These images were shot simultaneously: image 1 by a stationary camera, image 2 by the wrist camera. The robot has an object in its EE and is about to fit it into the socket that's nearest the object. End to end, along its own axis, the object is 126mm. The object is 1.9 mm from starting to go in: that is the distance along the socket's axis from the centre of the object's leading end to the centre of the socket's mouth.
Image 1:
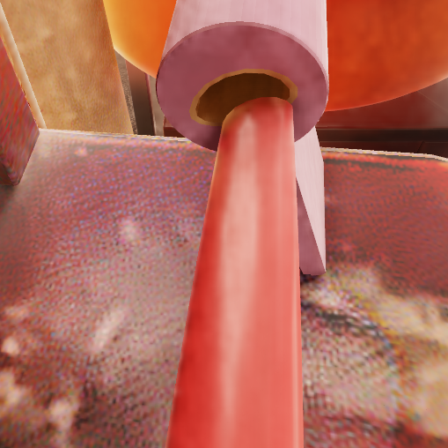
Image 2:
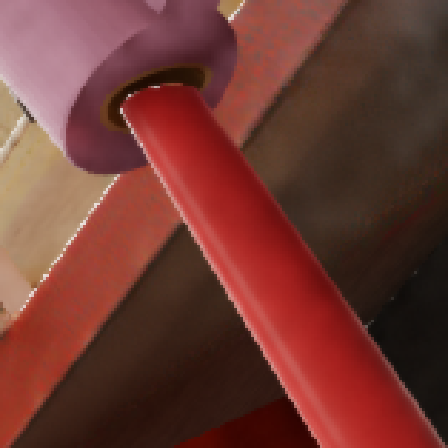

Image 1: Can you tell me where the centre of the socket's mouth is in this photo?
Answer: [239, 99]
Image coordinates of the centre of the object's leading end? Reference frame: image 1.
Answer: [255, 111]
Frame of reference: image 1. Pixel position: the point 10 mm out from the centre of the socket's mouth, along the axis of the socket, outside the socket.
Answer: [235, 136]
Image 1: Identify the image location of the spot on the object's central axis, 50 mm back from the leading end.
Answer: [236, 340]
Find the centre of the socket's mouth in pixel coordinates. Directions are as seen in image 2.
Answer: [157, 97]
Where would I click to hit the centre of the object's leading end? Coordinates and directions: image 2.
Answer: [155, 96]
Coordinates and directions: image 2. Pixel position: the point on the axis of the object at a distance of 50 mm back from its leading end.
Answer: [342, 378]
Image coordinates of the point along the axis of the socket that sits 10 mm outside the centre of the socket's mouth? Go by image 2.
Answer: [194, 137]
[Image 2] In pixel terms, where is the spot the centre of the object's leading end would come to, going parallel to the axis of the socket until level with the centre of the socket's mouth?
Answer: [148, 89]
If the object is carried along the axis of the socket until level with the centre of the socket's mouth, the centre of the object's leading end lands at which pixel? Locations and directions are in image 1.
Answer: [256, 104]
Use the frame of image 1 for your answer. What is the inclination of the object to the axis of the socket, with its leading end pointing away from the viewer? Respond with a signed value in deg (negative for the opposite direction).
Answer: 9
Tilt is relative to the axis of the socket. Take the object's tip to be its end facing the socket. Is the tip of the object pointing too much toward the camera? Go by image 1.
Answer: No
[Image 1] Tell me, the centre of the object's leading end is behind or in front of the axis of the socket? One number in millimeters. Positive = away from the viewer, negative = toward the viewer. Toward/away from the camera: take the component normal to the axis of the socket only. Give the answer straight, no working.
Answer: 1.2
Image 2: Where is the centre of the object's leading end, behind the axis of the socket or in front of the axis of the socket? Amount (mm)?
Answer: In front, 3.7 mm
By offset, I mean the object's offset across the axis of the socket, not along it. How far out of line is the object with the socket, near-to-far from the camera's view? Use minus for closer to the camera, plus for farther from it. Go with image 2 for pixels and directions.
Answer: -3.7 mm
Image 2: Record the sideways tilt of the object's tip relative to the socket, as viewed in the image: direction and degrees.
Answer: Right, 8°
